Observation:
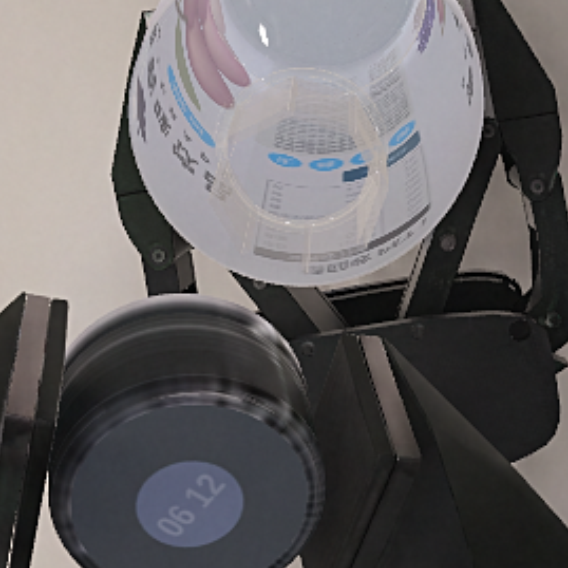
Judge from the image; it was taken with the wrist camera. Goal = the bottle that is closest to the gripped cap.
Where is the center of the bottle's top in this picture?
[298, 193]
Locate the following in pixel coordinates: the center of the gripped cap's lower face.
[177, 409]
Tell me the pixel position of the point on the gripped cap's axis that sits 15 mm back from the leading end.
[186, 478]
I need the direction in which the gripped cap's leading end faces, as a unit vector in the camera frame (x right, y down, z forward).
[-0.07, -0.33, 0.94]
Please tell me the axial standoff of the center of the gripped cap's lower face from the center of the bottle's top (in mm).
36.1
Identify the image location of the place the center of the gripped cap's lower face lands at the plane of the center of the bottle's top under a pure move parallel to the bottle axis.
[212, 278]
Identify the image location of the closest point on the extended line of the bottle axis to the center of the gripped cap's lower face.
[283, 312]
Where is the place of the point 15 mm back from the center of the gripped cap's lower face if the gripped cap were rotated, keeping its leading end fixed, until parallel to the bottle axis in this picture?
[157, 483]
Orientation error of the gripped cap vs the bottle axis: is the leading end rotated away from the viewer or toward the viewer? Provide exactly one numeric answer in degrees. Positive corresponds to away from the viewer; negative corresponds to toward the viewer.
+5
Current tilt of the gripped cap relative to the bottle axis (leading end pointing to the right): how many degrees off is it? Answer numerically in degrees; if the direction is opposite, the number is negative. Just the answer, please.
-12
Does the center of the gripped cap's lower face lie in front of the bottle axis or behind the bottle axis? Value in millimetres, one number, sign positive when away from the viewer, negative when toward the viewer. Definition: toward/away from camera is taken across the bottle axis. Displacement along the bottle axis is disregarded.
+16.3
